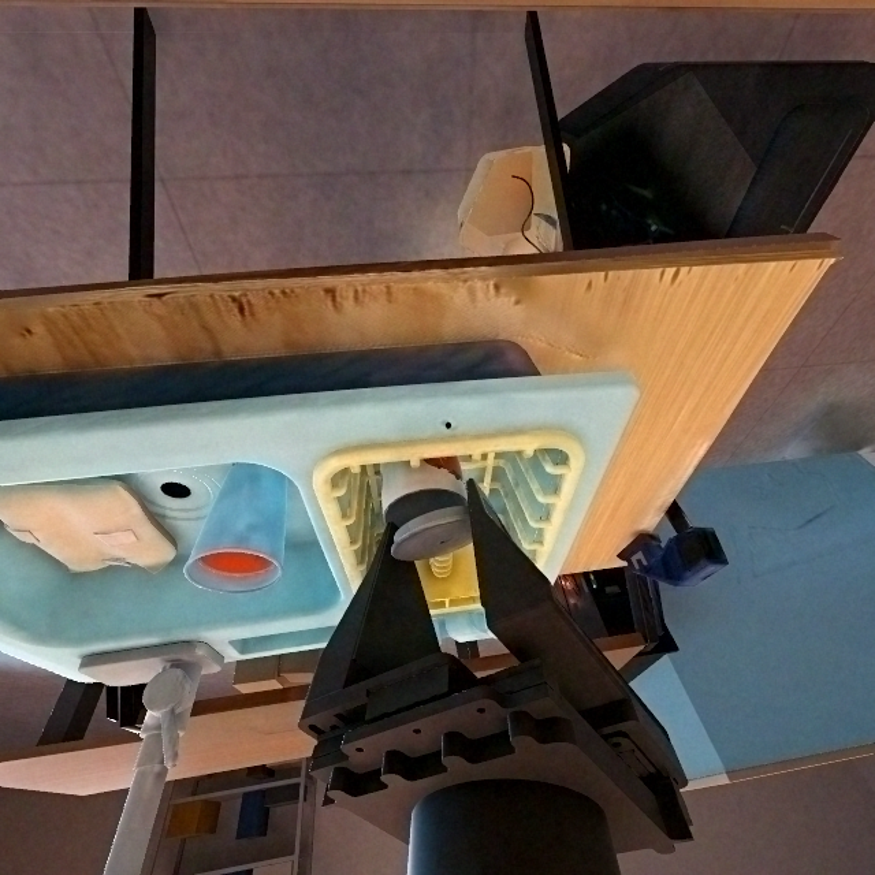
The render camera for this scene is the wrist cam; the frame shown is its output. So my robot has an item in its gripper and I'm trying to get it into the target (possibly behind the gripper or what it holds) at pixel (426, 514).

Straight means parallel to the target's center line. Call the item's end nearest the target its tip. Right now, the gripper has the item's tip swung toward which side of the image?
Left
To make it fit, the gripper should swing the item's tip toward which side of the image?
Right
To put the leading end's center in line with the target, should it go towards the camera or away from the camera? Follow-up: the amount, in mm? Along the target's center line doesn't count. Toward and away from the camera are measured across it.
10.6 mm away
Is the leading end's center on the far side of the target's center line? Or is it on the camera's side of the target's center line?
Camera's side
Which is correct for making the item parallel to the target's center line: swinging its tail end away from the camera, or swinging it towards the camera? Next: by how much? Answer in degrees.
13° towards
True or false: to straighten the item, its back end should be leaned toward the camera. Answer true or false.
true
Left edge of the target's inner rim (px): (385, 521)
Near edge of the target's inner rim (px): (422, 489)
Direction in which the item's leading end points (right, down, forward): [-0.28, -0.81, 0.52]
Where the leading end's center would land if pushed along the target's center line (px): (433, 501)
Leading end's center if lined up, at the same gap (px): (430, 540)
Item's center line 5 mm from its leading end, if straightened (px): (438, 536)
